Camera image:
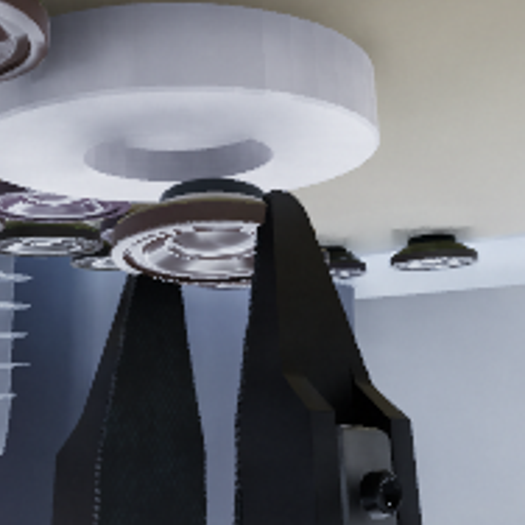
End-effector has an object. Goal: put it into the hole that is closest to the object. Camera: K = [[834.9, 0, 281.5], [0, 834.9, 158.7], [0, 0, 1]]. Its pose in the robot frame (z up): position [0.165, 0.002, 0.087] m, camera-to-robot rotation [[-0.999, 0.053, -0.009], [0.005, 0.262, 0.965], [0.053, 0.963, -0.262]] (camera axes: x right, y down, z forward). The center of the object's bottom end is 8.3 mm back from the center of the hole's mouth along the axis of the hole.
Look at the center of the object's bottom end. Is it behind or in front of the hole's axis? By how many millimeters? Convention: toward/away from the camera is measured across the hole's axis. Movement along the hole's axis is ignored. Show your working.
Leading end at (213, 196), hole at (179, 159)
Gap along the axis ≈ 8.3 mm
Pushed straight in, it lands at (212, 148)
Its miss has a component of 9.2 px toward the viewer
Scale that way ≈ 1.59 px/mm
Offset = 9.2 / 1.59 = 5.8 mm
So: 5.8 mm in front
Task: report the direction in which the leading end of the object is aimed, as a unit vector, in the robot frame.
[-0.01, 0.17, -0.99]
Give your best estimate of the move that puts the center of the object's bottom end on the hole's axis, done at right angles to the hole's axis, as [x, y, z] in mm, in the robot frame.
[6.2, 5.2, 0.0]
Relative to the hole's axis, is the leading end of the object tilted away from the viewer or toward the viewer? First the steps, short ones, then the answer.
If it were straight, the object would be seen about 77° from end-on
It's seen about 68° from end-on
Its back end leans 77 - 68 = 9° toward the viewer, so its leading end points away from the viewer
So: Away
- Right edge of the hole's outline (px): (273, 156)
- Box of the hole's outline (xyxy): [83, 130, 272, 181]
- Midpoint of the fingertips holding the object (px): (214, 221)
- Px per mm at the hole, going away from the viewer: 1.5
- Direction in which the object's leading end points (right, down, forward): [-0.04, -0.91, 0.42]
